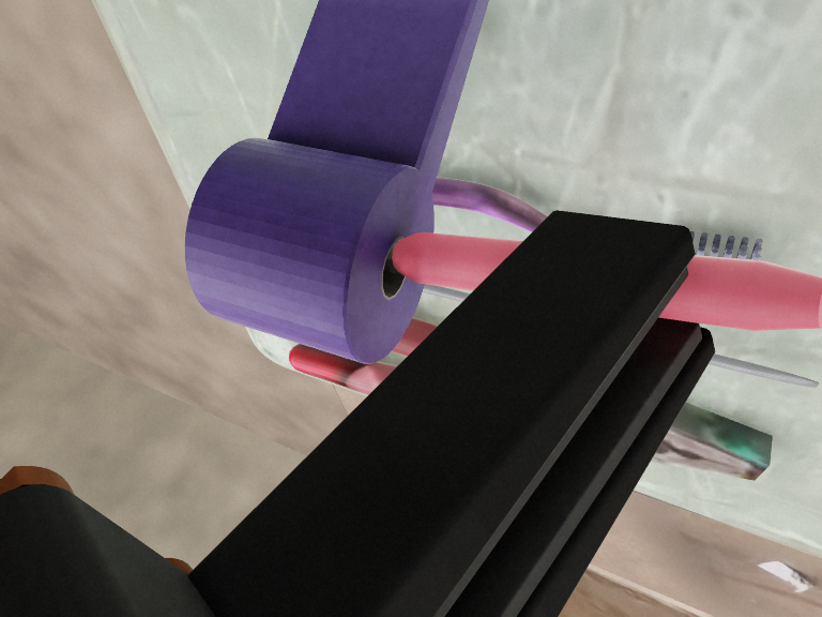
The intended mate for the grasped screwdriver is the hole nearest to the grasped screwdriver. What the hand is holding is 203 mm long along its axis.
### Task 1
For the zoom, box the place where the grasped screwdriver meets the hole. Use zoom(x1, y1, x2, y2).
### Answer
zoom(360, 190, 510, 340)
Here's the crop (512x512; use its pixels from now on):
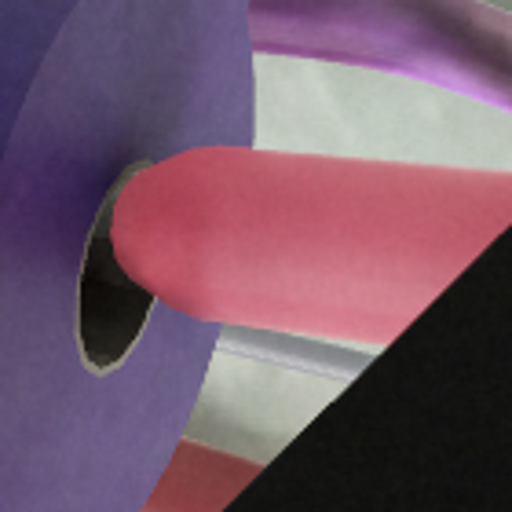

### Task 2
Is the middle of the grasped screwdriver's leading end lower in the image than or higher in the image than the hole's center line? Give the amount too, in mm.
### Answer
Higher, 3 mm

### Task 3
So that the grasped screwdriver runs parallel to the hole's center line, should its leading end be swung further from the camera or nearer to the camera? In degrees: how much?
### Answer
Nearer, 23 degrees

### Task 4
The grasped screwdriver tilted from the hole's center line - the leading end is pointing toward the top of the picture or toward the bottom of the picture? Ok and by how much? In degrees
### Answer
Down, 4 degrees

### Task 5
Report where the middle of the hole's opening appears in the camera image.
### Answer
[124, 268]

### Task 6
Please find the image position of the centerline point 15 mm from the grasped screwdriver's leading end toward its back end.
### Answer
[349, 251]

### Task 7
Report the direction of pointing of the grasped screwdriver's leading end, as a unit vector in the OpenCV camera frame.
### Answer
[-0.71, -0.15, 0.68]

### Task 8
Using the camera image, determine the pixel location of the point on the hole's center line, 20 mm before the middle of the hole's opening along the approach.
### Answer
[444, 348]

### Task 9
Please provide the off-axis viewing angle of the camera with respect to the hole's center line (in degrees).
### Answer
68 degrees

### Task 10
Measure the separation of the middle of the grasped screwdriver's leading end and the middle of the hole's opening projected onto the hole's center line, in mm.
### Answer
1 mm

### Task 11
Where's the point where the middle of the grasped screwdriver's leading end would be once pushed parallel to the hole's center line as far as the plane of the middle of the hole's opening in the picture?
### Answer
[130, 220]
